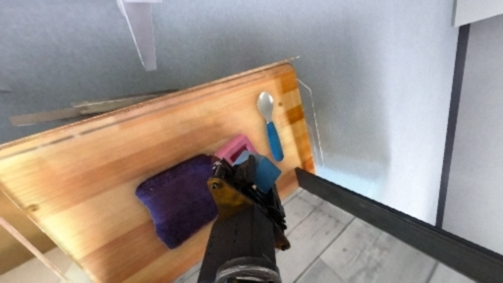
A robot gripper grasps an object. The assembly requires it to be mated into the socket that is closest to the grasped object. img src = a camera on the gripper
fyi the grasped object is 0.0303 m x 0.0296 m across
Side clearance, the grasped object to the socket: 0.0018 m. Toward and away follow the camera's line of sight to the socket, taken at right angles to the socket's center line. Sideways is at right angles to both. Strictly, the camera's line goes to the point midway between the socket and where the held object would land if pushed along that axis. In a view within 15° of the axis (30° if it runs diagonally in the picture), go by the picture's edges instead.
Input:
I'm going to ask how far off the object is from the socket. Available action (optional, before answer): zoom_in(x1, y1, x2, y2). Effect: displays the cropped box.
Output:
zoom_in(200, 110, 310, 220)
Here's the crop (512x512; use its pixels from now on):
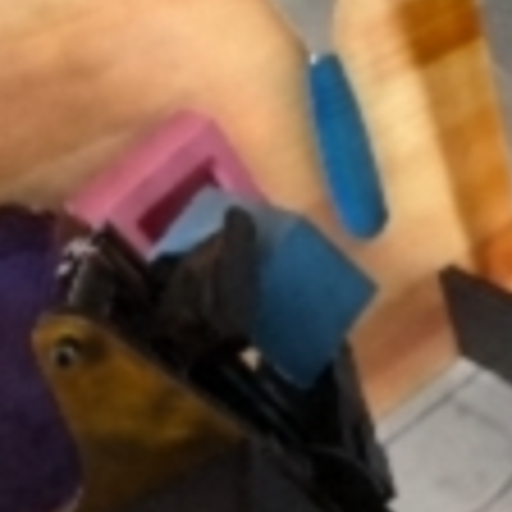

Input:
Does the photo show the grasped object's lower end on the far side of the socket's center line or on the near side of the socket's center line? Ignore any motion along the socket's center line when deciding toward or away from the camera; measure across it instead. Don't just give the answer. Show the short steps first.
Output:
Leading end at [208, 251], socket at [200, 223]
Gap along the axis ≈ 22.1 mm
Pushed straight in, it lands at [178, 233]
Its miss has a component of 14.4 px to the near side
Scale that way ≈ 2.63 px/mm
Offset = 14.4 / 2.63 = 5.5 mm
So: Near side

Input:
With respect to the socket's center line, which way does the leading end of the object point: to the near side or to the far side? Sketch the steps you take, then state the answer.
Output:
If it were straight, the object would be seen about 32° from end-on
It's seen about 25° from end-on
Its tail end leans 32 - 25 = 7° to the near side, so its leading end points to the far side
So: Far side

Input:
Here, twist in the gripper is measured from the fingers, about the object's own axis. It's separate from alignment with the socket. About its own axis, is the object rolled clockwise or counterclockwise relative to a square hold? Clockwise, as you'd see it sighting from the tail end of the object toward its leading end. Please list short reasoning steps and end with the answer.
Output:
Across its leading end, its midline runs from [177, 291] to [239, 212]
Square in the fingers, that would run from [173, 288] to [242, 215]
So it's rolled about 6° counterclockwise
So: Counterclockwise

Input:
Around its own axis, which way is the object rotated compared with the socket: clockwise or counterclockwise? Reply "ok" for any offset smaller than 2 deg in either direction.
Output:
Counterclockwise

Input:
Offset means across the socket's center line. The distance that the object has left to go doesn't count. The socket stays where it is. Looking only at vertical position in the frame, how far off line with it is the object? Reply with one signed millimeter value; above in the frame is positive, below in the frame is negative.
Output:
-6.2 mm

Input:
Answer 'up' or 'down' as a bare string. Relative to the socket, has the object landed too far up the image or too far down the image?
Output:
down
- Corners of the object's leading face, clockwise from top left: [205, 182], [271, 241], [211, 319], [141, 262]
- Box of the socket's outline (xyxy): [133, 153, 260, 292]
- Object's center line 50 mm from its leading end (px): [285, 293]
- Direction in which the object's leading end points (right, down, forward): [-0.40, -0.07, 0.91]
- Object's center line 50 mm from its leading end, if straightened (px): [301, 308]
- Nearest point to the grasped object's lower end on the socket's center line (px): [232, 241]
